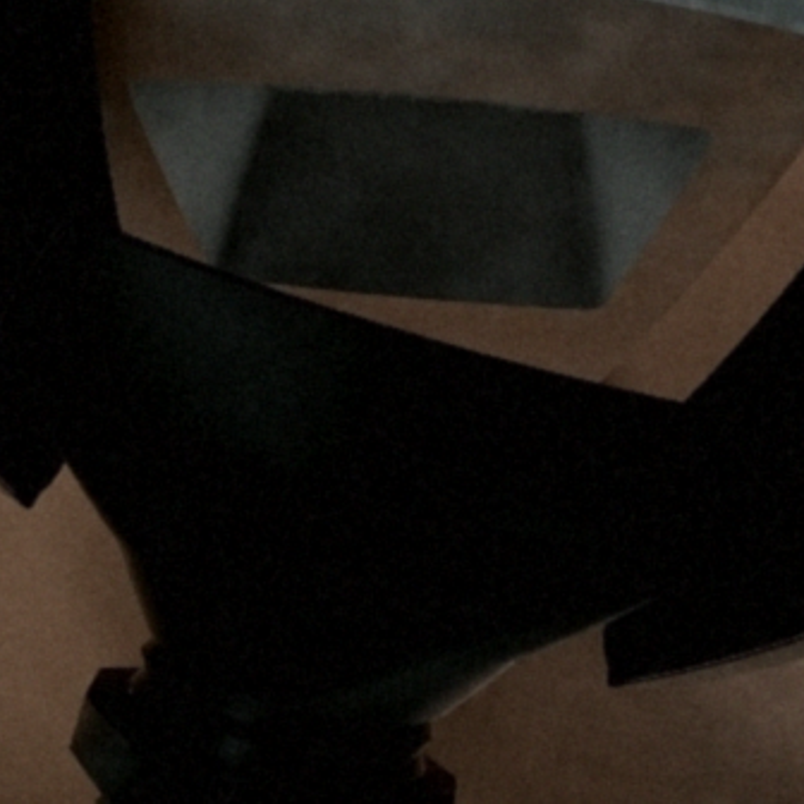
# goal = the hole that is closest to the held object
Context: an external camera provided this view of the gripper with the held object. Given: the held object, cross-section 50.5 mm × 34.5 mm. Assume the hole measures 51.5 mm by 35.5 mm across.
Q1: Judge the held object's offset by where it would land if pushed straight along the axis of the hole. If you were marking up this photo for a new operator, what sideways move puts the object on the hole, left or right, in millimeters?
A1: Right, 1.5 mm
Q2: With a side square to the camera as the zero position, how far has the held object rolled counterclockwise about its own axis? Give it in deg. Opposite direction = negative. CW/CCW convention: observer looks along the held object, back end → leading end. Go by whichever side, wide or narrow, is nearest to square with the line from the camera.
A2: 1
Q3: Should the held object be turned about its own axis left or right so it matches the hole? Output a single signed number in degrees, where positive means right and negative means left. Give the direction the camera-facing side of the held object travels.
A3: -6
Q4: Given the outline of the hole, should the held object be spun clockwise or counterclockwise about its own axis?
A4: Counterclockwise
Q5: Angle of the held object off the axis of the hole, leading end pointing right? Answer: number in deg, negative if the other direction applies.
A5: 11
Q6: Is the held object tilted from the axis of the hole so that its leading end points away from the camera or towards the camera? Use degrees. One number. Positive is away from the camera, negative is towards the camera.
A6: 2
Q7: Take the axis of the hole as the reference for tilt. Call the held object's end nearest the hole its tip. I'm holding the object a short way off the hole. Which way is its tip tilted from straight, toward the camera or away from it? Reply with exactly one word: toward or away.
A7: away
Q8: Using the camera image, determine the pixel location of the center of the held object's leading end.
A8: (375, 402)
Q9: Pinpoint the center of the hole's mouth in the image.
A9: (410, 221)
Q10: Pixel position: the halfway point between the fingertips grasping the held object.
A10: (339, 524)
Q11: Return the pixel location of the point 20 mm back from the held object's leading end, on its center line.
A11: (308, 621)
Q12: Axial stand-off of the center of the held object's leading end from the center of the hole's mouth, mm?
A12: 19.0 mm
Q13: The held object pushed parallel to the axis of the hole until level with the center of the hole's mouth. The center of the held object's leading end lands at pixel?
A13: (395, 222)
